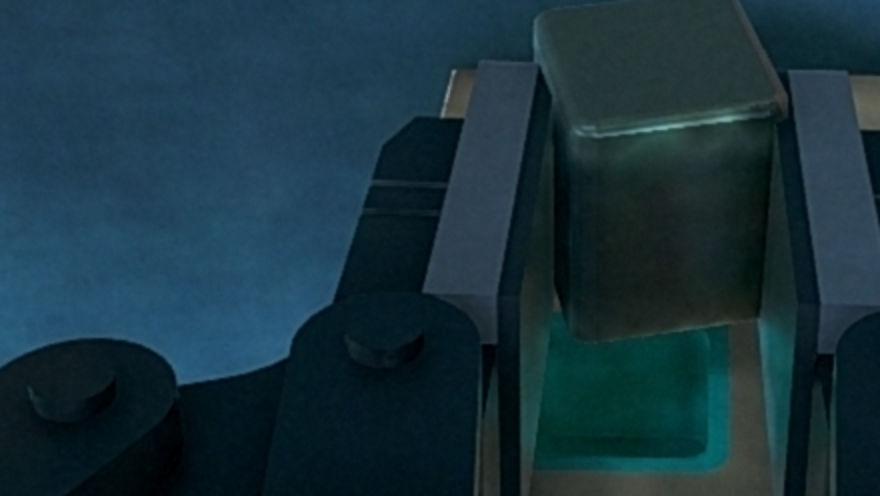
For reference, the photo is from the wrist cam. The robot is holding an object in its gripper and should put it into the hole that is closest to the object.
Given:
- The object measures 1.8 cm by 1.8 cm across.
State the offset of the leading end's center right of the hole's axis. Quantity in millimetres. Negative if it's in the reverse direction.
4
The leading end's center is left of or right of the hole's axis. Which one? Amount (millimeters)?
right, 4 mm
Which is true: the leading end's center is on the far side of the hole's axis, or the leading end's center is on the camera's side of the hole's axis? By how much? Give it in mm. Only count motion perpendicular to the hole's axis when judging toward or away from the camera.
0 mm
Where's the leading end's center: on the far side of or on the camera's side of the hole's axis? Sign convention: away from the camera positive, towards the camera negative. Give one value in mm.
0
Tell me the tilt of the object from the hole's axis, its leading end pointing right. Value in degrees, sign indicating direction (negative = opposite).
-1
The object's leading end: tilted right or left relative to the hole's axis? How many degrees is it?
left, 1 degree
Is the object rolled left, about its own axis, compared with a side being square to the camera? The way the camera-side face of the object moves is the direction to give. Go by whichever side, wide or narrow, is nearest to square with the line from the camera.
no
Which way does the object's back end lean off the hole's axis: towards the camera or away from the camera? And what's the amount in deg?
towards, 6 degrees
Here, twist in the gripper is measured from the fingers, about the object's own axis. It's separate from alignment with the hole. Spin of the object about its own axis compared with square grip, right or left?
right
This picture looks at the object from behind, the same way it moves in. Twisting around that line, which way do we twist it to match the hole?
Clockwise.
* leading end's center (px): [651, 268]
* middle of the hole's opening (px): [604, 386]
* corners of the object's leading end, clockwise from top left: [532, 218], [722, 193], [778, 321], [571, 352]
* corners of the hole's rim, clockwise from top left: [510, 322], [709, 325], [708, 458], [488, 454]
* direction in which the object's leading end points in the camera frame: [-0.03, 0.84, 0.54]
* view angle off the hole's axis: 52 degrees
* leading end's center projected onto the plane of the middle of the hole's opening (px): [651, 386]
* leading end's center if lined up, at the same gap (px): [602, 269]
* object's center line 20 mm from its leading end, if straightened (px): [651, 69]
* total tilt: 6 degrees
